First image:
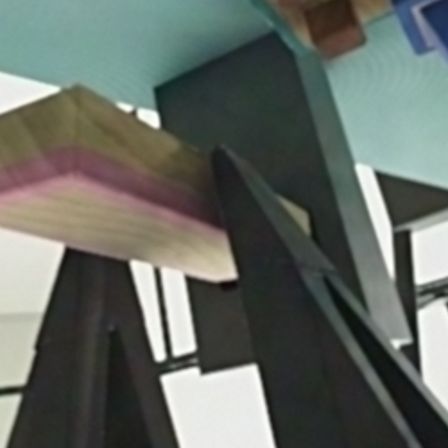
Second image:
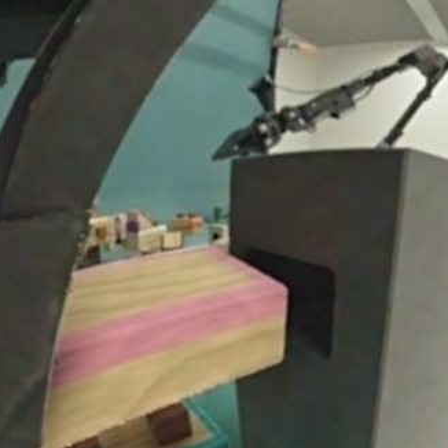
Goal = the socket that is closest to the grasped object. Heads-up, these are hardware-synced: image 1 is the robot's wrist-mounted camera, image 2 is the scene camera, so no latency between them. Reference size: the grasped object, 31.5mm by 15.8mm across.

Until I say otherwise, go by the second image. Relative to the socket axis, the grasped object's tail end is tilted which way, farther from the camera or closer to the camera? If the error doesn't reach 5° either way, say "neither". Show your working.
If it were straight, the grasped object would be seen about 62° from end-on
It's seen about 62° from end-on
Its tail end leans 62 - 62 = 0°
Answer: neither
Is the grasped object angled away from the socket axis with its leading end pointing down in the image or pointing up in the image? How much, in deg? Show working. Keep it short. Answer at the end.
Leading end at (243, 296)
30 mm back along its center line: (104, 335)
If it were straight, that would be at (103, 329)
The difference has a component of 5.2 px down in the image
At about 5.71 px/mm, that's 5.2 / 5.71 = 0.9 mm
Its tail end leans asin(0.9 / 30) = 2° that way, so its leading end points up in the image
Answer: up, 2°
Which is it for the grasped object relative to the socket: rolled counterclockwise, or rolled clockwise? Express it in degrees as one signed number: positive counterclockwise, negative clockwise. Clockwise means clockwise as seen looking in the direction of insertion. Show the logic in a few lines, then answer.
Across its leading end, its midline runs from (243, 329) to (244, 260)
Matched to the socket, that would run from (245, 331) to (242, 259)
So it's rolled about 7° clockwise
Answer: -7
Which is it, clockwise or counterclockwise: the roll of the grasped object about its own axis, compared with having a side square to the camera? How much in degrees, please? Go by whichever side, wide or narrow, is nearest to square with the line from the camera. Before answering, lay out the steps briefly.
Across its leading end, its midline runs from (243, 329) to (244, 260)
Square to the camera, that would run from (252, 332) to (235, 260)
So it's rolled about 27° clockwise
Answer: clockwise, 27°
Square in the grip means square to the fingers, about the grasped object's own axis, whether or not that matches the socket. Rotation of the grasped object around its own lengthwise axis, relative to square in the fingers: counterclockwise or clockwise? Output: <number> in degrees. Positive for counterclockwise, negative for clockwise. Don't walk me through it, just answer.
-7
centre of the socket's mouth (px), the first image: (264, 249)
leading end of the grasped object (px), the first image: (259, 246)
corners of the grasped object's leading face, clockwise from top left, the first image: (210, 228), (307, 210), (315, 266), (213, 281)
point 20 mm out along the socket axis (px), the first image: (234, 239)
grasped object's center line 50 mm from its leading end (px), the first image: (162, 210)
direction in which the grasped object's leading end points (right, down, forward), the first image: [0.53, 0.31, 0.79]
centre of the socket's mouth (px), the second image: (280, 296)
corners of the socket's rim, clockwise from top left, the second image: (242, 245), (336, 270), (331, 361), (243, 314)
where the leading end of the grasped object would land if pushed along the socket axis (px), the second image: (275, 290)
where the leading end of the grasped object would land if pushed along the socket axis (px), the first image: (271, 250)
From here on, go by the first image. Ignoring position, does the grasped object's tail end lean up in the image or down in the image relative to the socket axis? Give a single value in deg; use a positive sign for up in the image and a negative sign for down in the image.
1
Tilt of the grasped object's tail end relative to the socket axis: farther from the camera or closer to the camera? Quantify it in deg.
farther, 1°
